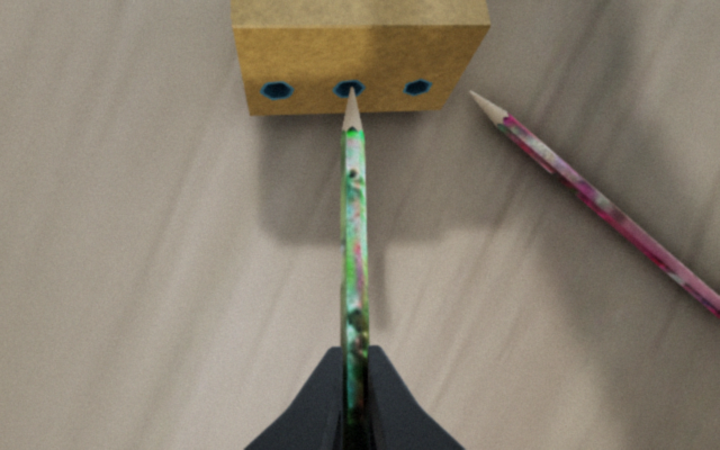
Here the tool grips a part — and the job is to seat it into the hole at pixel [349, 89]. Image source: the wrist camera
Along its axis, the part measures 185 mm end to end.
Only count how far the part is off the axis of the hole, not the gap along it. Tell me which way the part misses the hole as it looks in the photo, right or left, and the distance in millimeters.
Right, 1 millimeter
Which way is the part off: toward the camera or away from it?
Toward the camera, 9 mm.
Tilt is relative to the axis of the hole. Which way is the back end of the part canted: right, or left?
It's canted left.
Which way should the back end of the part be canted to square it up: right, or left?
It should be canted right.
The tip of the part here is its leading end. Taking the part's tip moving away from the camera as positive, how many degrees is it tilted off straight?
9°
